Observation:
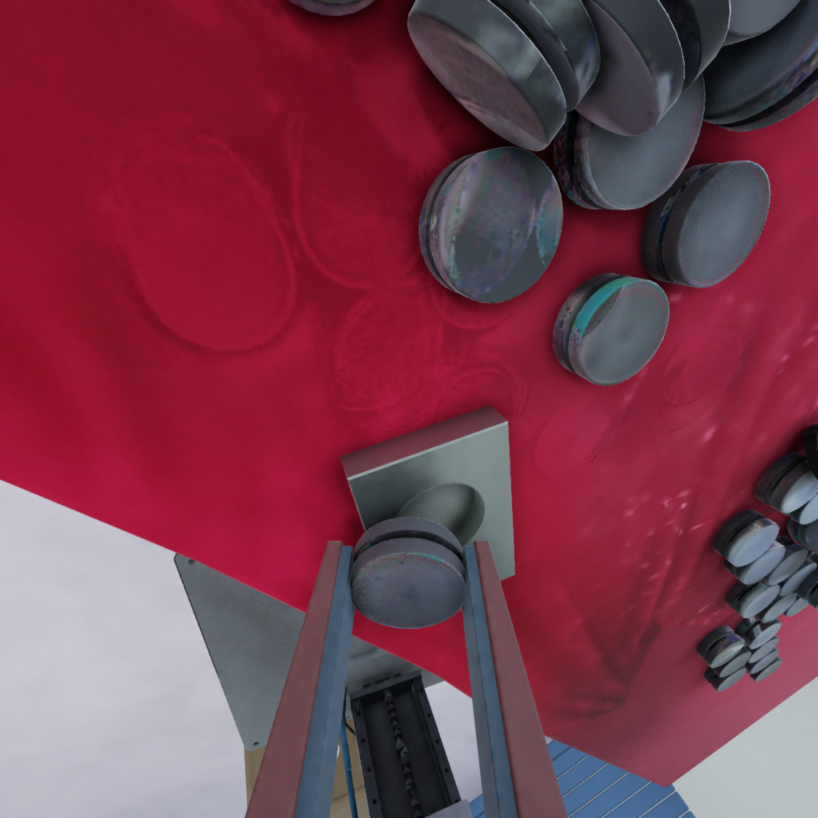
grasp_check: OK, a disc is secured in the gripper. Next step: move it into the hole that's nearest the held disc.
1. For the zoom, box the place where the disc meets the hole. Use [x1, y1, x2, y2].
[220, 340, 570, 690]
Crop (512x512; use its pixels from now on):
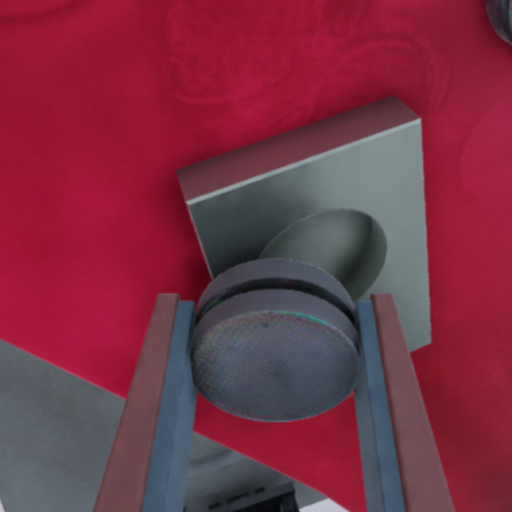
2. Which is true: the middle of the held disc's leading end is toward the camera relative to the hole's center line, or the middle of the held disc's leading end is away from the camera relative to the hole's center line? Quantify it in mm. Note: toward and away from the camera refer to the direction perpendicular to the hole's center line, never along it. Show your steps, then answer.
Leading end at (275, 315), hole at (321, 268)
Gap along the axis ≈ 9.5 mm
Pushed straight in, it lands at (262, 283)
Its miss has a component of 14.7 px toward the camera
Scale that way ≈ 3.0 px/mm
Offset = 14.7 / 3.0 = 4.9 mm
Answer: 4.9 mm toward
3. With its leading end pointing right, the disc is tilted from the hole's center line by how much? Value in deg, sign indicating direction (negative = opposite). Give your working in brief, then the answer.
Leading end at (275, 315)
10 mm back along its center line: (275, 357)
If it were straight, that would be at (291, 355)
The difference has a component of 16.1 px left
At about 5.21 px/mm, that's 16.1 / 5.21 = 3.1 mm
Its back end leans asin(3.1 / 10) = 18° that way, so its leading end points right
Answer: +18
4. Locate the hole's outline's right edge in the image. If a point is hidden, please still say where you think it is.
(385, 235)
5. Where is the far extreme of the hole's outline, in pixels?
(339, 311)
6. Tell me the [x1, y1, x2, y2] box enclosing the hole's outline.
[250, 208, 386, 323]
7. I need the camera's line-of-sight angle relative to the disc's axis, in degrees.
50
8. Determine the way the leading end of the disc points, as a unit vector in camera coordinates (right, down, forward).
[0.01, -0.48, 0.88]
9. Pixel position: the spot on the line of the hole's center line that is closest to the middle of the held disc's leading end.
(337, 299)
